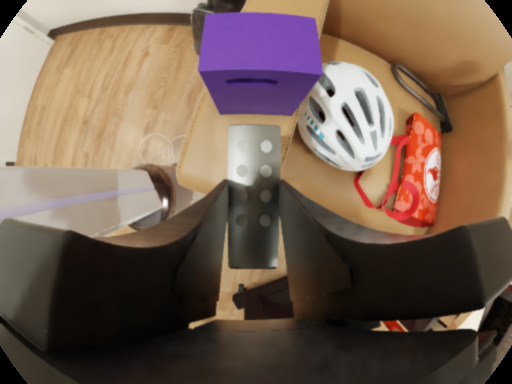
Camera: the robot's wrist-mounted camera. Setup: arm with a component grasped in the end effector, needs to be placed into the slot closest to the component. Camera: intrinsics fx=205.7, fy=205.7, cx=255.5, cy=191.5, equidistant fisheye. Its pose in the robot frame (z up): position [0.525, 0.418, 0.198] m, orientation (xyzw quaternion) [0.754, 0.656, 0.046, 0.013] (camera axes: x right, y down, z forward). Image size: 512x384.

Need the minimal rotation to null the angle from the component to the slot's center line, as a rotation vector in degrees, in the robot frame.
[0, 1, 0]
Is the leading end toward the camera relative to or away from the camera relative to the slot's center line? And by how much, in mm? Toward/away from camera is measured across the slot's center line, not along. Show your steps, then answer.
Leading end at (254, 125), slot at (252, 81)
Gap along the axis ≈ 28.4 mm
Pushed straight in, it lands at (255, 84)
Its miss has a component of 3.1 px away from the camera
Scale that way ≈ 0.65 px/mm
Offset = 3.1 / 0.65 = 4.8 mm
Final answer: 4.8 mm away
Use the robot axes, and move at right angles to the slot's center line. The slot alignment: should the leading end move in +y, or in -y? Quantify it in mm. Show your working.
Move right ≈ -2.0 mm, along [0.14, 0.99, 0.03]
Move away from the camera ≈ -4.8 mm, along [0.01, 0.03, -1.00]
y: -2.0 × 0.99 + -4.8 × 0.03 = -2.1 mm
Final answer: 2.1 mm -y
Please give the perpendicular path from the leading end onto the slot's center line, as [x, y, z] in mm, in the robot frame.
[-0.3, -2.2, 4.7]
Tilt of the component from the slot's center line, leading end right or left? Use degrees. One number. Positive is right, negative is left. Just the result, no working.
0
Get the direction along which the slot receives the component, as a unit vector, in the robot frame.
[-0.99, 0.14, 0.00]
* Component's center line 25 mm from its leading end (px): (254, 165)
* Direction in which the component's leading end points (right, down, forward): [0.01, -1.00, -0.07]
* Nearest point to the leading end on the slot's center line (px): (251, 123)
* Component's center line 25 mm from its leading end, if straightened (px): (254, 165)
